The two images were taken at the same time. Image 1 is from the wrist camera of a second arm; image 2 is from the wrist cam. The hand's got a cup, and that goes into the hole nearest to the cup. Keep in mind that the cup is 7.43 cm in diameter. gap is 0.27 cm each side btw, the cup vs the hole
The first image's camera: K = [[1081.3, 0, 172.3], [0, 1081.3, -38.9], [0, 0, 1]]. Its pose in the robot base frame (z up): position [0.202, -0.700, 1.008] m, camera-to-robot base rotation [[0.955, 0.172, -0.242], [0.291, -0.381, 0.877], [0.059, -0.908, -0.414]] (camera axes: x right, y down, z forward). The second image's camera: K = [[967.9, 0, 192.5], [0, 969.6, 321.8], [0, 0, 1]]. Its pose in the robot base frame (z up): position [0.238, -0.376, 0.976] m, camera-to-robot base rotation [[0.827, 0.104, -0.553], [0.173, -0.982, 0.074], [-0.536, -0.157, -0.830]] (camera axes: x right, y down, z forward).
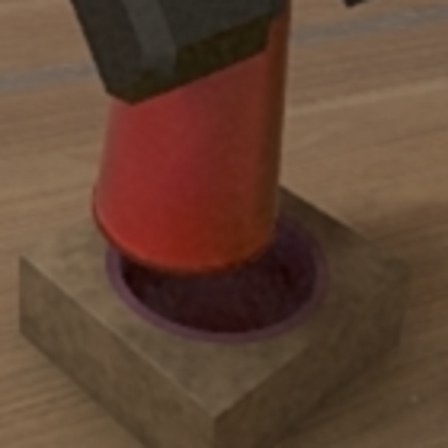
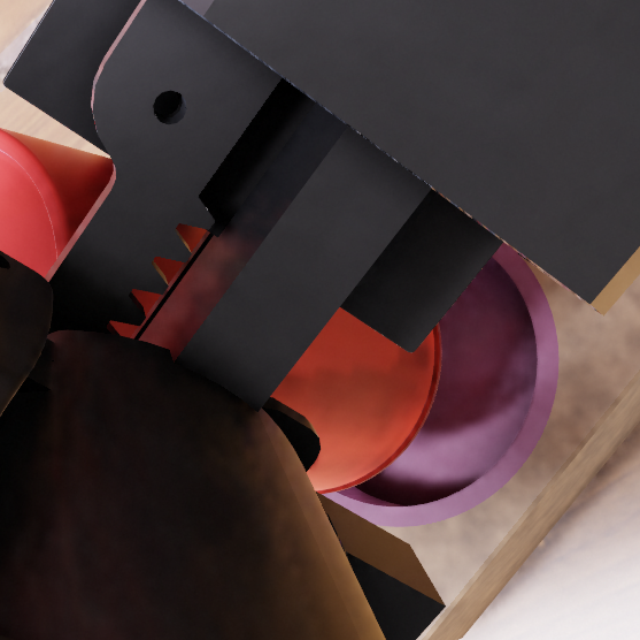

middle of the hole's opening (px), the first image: (217, 261)
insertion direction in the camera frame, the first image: [-0.06, 0.91, 0.41]
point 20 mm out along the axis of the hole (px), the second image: (363, 353)
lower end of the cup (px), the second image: (306, 354)
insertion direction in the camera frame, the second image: [0.54, 0.16, 0.83]

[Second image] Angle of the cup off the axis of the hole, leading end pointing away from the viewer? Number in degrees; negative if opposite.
3.2

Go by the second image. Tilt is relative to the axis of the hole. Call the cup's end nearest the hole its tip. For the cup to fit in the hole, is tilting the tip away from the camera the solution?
No
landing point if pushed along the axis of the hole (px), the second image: (342, 365)

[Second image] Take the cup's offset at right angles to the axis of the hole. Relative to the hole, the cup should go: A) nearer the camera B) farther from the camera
A
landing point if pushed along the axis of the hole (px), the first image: (181, 256)
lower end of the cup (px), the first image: (185, 208)
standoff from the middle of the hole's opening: 24 mm
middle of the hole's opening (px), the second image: (391, 362)
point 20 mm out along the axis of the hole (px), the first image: (221, 221)
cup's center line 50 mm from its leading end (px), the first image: (197, 105)
